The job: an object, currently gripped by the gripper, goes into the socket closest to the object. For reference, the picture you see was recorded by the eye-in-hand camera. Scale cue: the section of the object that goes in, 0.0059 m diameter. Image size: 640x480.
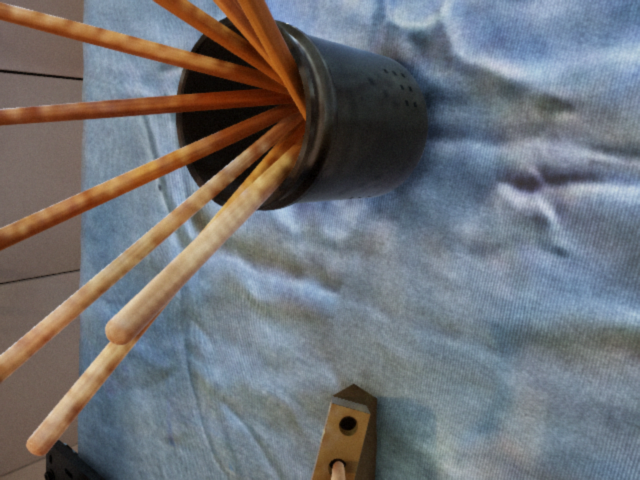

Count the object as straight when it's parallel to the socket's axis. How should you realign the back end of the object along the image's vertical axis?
Tilt it down

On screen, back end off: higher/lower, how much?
Higher, 3°

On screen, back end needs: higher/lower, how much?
Lower, 3°

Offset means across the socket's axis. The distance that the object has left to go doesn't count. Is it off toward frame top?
Yes

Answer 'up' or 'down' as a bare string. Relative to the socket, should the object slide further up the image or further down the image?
down
